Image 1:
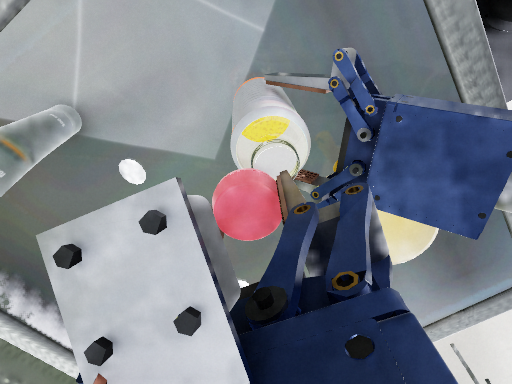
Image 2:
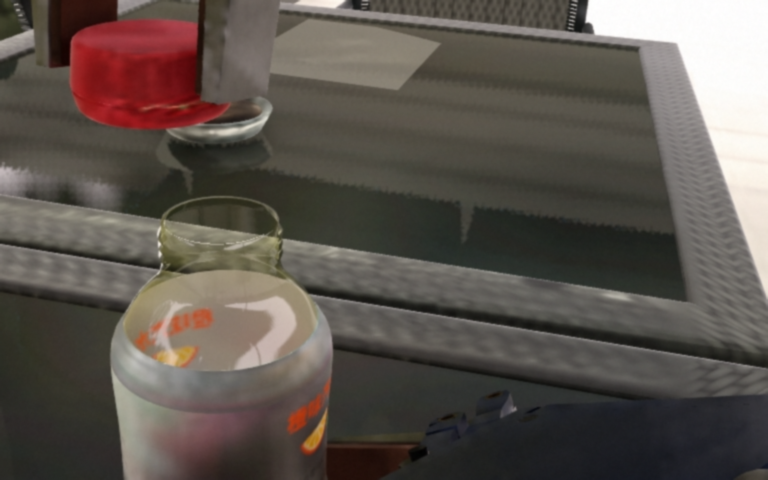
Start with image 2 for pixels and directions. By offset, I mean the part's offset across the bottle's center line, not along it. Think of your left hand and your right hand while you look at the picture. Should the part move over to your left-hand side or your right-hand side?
It should move over to the right-hand side.
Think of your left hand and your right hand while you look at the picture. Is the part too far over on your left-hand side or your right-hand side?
It's too far over on the left-hand side.
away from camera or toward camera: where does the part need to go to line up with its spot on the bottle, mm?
toward camera, 13.3 mm
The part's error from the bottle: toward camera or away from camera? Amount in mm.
Away from camera, 13.3 mm.
